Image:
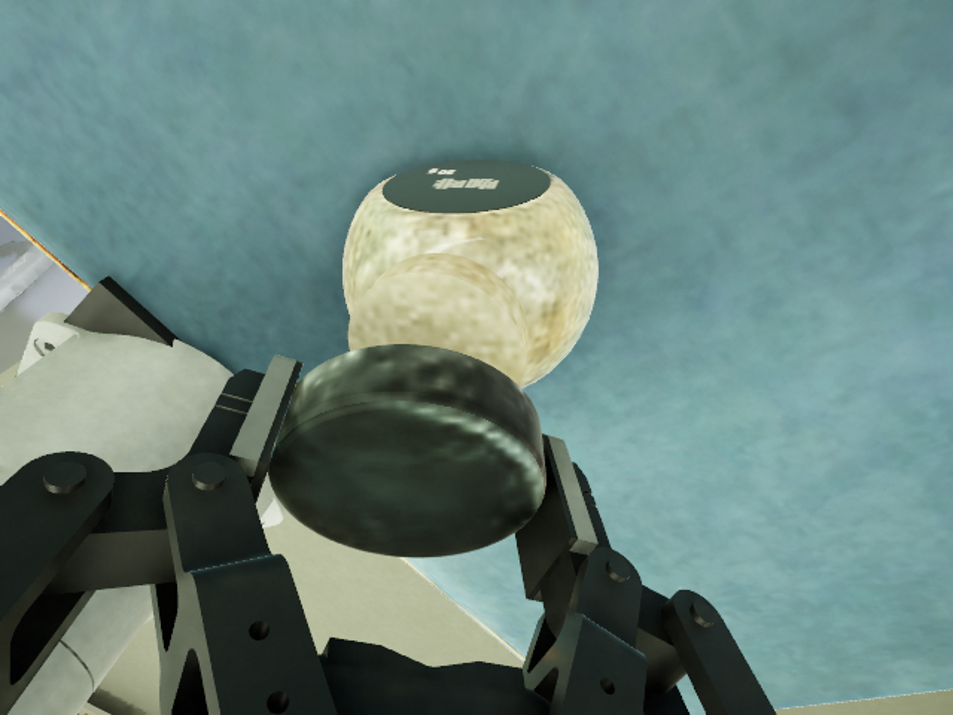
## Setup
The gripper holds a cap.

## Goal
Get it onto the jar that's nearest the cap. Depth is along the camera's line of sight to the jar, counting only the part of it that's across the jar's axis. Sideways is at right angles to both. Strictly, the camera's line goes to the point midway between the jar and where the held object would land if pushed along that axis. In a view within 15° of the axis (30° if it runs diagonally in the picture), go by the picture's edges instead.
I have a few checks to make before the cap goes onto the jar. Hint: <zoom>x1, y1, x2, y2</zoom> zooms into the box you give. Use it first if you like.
<zoom>320, 240, 730, 650</zoom>
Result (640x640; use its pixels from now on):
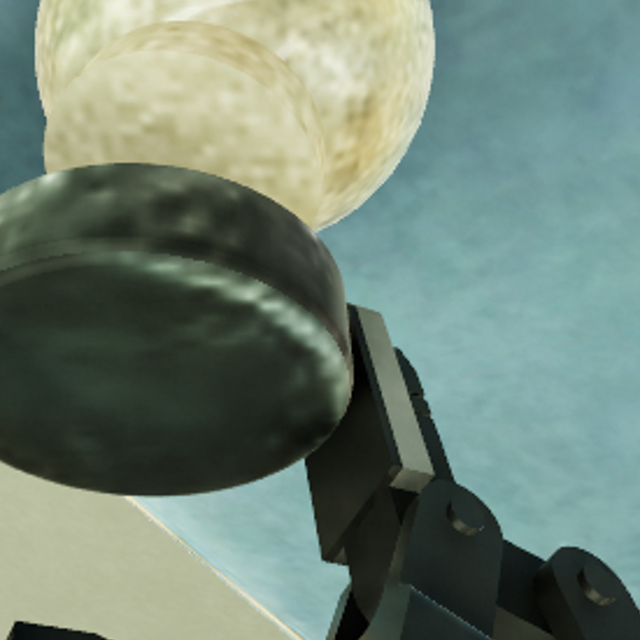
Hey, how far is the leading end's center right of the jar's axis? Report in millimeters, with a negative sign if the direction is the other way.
3.9
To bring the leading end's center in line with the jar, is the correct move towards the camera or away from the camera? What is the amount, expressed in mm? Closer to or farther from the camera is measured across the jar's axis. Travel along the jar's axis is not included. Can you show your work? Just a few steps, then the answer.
Leading end at (147, 309), jar at (179, 179)
Gap along the axis ≈ 31.2 mm
Pushed straight on, it lands at (192, 200)
Its miss has a component of 13.2 px away from the camera
Scale that way ≈ 4.12 px/mm
Offset = 13.2 / 4.12 = 3.2 mm
Final answer: Towards, 3.2 mm
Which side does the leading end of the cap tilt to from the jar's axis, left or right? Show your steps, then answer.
Leading end at (147, 309)
10 mm back along its center line: (141, 360)
If it were straight, that would be at (129, 353)
The difference has a component of 14.2 px right
At about 6.48 px/mm, that's 14.2 / 6.48 = 2.2 mm
Its back end leans asin(2.2 / 10) = 13° that way, so its leading end points left
Final answer: Left
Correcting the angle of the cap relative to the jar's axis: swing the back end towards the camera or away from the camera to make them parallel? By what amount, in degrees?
Towards, 4 deg
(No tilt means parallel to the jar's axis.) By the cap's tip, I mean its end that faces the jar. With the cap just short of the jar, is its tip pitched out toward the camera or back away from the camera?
Out toward the camera
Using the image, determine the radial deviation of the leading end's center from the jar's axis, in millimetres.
5.0 mm
